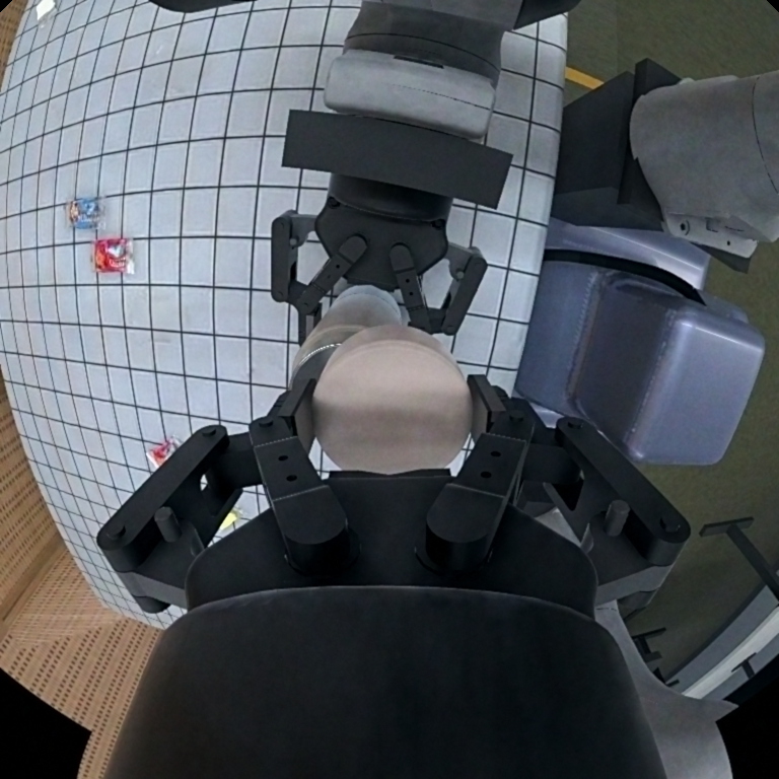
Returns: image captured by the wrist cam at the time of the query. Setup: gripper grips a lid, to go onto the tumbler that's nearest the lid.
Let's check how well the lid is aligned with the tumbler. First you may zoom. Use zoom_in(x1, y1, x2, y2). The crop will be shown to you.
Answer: zoom_in(200, 170, 580, 550)
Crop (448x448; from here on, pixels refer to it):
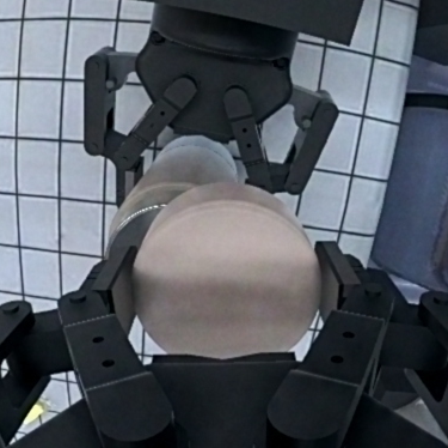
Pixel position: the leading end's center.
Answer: [226, 264]
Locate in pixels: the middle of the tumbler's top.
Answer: [171, 270]
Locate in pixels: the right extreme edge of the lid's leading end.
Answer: [308, 274]
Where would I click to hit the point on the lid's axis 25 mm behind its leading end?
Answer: [226, 296]
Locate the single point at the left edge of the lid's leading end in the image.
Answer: [142, 254]
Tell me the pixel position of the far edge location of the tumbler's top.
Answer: [166, 329]
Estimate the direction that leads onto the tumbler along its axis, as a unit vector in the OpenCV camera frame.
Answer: [0.00, -0.40, 0.91]
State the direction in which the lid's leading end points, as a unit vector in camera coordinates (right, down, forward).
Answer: [0.00, -0.40, 0.92]
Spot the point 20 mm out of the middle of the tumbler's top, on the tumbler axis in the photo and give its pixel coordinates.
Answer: [166, 294]
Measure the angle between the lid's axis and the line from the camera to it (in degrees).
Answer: 24°
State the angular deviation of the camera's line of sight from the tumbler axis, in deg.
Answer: 26°
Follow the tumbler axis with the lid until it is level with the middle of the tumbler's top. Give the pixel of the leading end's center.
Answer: [226, 254]
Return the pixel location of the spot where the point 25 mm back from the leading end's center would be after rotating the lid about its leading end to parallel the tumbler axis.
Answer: [227, 296]
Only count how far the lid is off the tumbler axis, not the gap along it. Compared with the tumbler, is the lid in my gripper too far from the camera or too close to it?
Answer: It's too close to the camera.
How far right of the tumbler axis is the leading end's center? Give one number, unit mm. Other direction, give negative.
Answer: 20.9
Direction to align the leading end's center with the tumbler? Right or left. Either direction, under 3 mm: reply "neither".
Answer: Left
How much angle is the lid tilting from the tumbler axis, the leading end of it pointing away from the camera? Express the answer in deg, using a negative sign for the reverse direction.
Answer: 0
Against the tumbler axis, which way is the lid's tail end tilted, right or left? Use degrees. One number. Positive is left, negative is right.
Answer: 0
